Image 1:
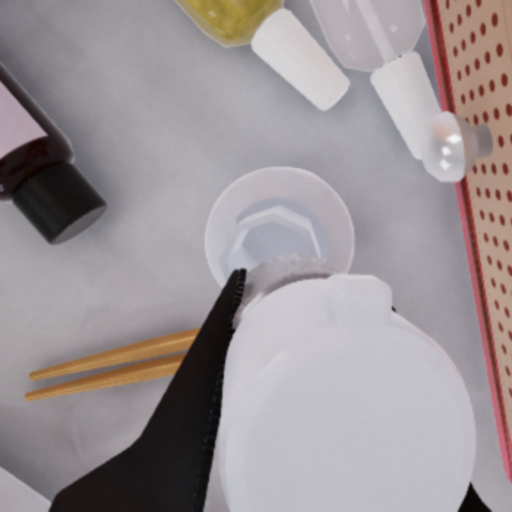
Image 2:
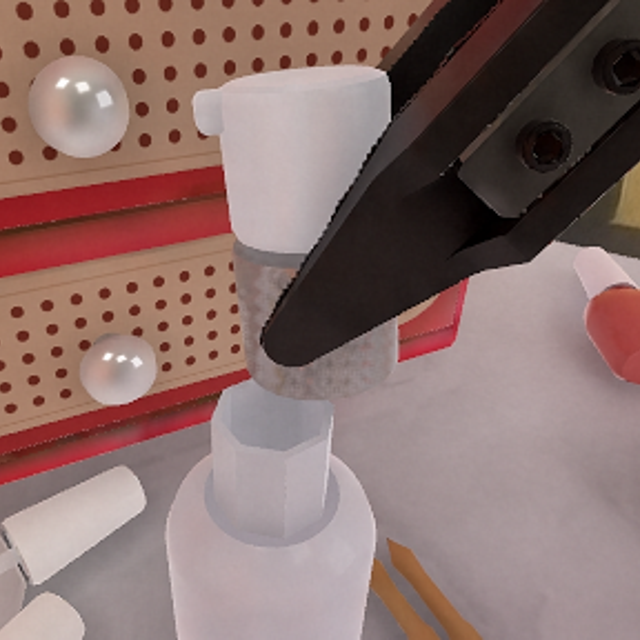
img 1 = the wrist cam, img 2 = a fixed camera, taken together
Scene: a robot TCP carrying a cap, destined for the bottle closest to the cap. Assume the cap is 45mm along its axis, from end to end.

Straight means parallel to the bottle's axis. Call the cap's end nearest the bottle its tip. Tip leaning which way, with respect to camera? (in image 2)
Toward the camera.
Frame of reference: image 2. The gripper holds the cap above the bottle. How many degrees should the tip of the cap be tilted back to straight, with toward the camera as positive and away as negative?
-8°
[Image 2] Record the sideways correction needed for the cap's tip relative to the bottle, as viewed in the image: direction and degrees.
Left, 7°
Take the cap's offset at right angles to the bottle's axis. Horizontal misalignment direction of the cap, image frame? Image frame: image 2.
right
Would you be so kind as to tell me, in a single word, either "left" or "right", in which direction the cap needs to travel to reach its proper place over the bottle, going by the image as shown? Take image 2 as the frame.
left
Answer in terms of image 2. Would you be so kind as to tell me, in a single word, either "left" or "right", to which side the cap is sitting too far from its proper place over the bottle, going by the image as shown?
right
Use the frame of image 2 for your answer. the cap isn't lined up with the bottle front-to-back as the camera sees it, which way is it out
back, away from the camera
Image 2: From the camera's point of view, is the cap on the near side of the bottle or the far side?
The far side.
